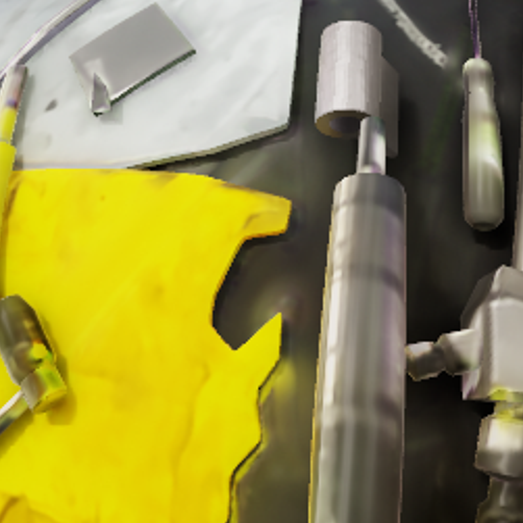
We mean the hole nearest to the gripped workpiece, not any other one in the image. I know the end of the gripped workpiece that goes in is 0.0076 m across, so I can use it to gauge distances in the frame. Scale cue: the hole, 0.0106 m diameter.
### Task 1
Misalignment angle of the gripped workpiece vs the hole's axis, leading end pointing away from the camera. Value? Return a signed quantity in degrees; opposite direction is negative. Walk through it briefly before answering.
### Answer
If it were straight, the gripped workpiece would be seen about 59° from end-on
It's seen about 45° from end-on
Its back end leans 59 - 45 = 14° nearer to the camera, so its leading end points further from the camera
Answer: 14

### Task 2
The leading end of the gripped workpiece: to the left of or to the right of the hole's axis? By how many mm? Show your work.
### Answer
Leading end at (373, 123), hole at (347, 124)
Gap along the axis ≈ 1.6 mm
Pushed straight in, it lands at (373, 119)
Its miss has a component of 25.8 px to the right
Scale that way ≈ 3.39 px/mm
Offset = 25.8 / 3.39 = 7.6 mm
Answer: 7.6 mm right

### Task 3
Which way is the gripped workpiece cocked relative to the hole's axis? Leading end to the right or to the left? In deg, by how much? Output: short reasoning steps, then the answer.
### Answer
Leading end at (373, 123)
50 mm back along its center line: (367, 259)
If it were straight, that would be at (368, 276)
The difference has a component of 3.0 px to the left
At about 3.82 px/mm, that's 3.0 / 3.82 = 0.8 mm
Its back end leans asin(0.8 / 50) = 1° that way, so its leading end points to the right
Answer: 1° right

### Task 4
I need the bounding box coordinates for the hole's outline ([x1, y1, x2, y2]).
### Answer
[329, 116, 364, 132]
